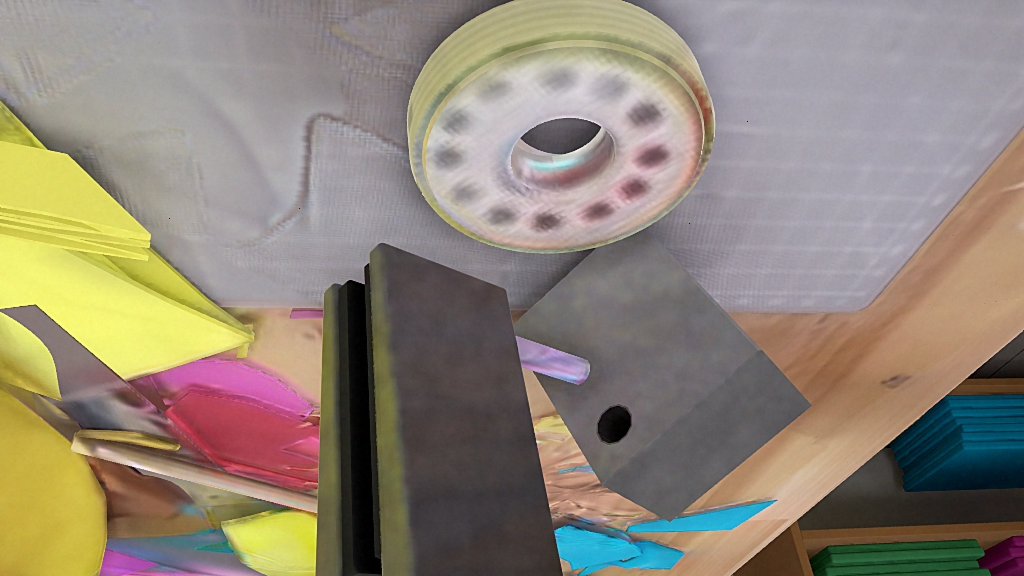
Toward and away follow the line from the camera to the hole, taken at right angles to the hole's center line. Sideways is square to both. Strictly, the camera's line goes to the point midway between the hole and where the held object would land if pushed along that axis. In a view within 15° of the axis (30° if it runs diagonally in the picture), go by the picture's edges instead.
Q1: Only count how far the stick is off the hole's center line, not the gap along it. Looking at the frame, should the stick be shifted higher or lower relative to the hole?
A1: Lower
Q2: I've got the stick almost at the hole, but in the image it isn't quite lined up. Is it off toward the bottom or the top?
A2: top
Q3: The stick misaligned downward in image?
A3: No
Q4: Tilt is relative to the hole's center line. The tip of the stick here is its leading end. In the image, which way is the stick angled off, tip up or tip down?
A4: Tip up
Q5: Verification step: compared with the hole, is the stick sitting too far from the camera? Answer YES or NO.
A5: YES
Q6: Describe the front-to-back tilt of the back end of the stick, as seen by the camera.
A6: Leaning away from the camera
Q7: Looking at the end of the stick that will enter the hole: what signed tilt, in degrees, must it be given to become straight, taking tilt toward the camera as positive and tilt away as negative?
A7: -5°
